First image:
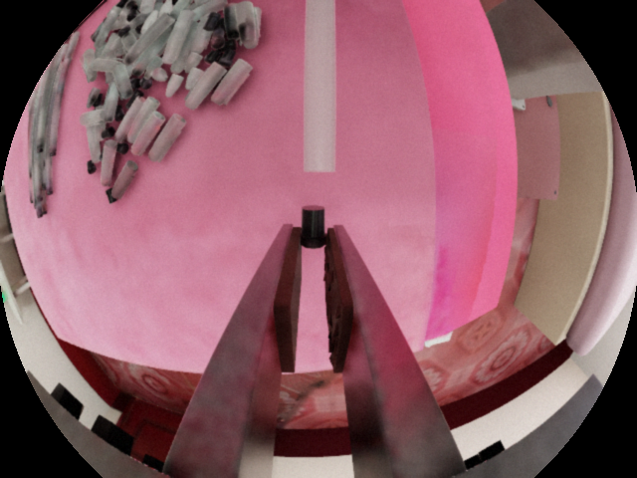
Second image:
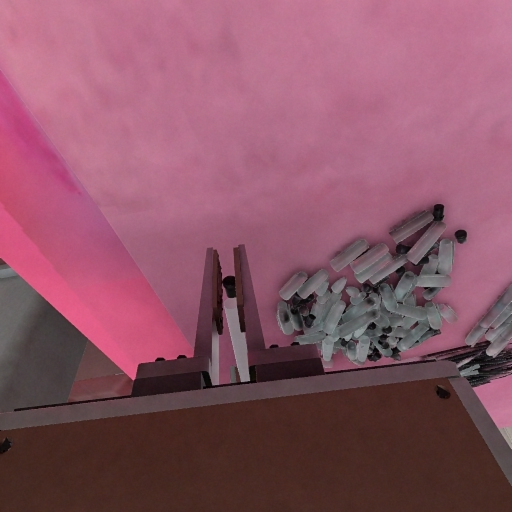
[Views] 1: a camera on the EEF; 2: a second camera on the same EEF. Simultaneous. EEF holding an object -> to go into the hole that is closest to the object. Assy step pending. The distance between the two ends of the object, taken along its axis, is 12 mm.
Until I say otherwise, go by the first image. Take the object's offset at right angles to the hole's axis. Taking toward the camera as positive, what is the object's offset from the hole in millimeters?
2 mm
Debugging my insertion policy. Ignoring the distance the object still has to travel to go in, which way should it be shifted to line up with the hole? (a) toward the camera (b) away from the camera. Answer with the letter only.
b
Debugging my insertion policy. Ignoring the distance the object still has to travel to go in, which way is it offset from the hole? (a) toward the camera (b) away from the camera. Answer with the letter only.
a
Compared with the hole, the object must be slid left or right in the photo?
Right
